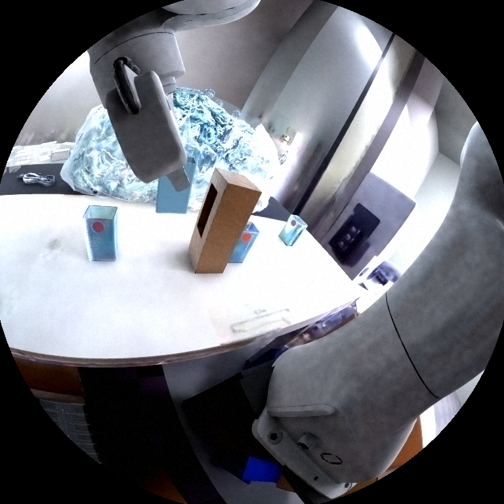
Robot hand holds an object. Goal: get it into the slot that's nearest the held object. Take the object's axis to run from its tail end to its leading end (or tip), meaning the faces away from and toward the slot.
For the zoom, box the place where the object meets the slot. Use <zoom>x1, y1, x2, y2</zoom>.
<zoom>100, 100, 270, 270</zoom>
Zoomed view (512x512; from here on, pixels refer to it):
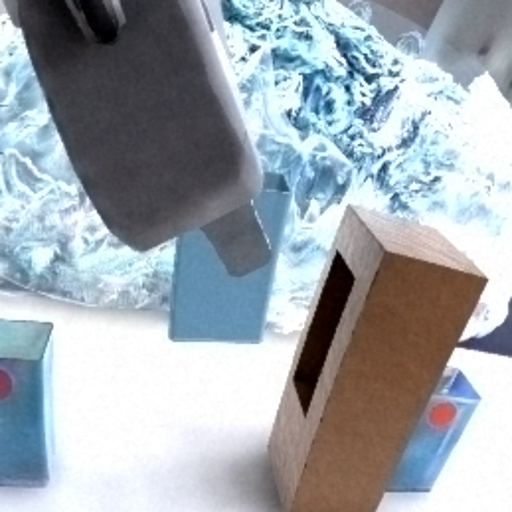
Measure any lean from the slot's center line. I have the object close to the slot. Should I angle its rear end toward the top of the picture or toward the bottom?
Top
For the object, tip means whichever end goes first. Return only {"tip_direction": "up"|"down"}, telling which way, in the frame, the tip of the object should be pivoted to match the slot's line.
{"tip_direction": "down"}
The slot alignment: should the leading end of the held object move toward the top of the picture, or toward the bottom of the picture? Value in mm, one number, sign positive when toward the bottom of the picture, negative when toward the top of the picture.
28.6
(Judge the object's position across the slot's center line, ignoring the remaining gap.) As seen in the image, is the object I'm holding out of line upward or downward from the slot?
upward
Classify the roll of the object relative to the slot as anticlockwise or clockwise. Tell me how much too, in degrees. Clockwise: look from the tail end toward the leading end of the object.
1.4° clockwise
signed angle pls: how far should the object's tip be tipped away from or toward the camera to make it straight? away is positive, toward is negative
+3.1°
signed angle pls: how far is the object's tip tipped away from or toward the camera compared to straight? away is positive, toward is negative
-3.1°
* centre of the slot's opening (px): (319, 334)
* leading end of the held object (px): (272, 259)
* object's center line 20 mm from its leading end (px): (226, 255)
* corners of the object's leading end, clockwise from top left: (285, 173), (294, 193), (263, 344), (256, 311)
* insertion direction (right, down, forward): [0.82, 0.04, 0.58]
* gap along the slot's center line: 24.7 mm
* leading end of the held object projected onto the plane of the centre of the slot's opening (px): (326, 269)
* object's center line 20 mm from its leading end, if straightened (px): (227, 251)
